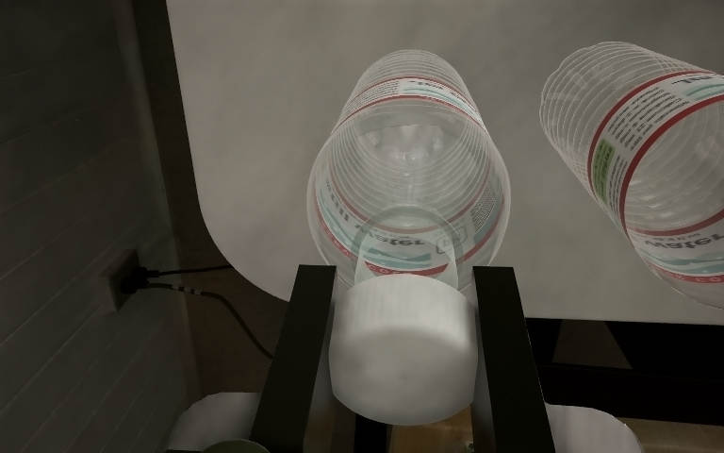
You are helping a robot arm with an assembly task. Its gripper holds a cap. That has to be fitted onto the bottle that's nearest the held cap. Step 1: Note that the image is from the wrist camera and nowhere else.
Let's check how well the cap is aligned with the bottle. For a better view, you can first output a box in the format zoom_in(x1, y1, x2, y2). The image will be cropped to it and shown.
zoom_in(110, 50, 510, 450)
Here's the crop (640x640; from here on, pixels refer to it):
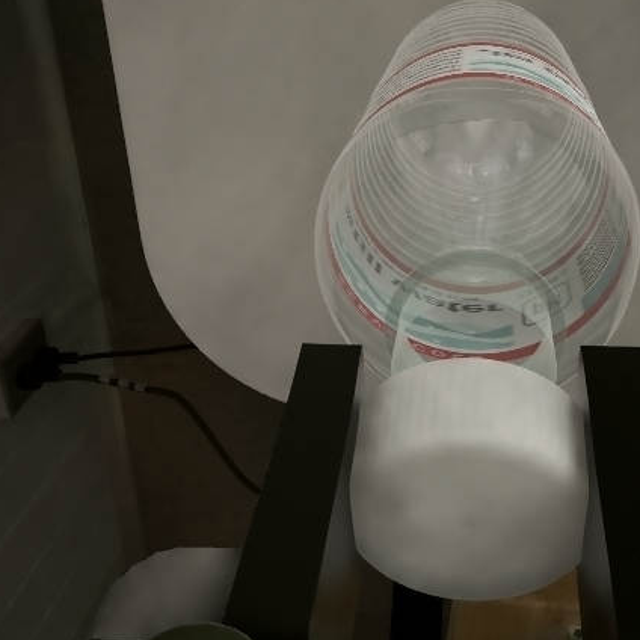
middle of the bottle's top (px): [474, 336]
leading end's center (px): [469, 449]
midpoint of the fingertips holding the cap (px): [471, 414]
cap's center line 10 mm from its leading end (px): [467, 519]
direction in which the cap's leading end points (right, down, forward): [0.08, -0.58, 0.81]
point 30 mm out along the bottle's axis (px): [470, 452]
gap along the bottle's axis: 36.5 mm
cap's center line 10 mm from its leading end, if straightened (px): [467, 506]
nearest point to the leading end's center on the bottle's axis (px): [469, 485]
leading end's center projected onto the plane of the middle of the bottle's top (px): [474, 306]

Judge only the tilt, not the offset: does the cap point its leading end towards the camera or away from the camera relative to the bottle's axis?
towards

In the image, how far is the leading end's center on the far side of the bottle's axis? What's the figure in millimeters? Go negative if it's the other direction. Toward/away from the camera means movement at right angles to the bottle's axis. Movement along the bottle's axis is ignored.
-5.2
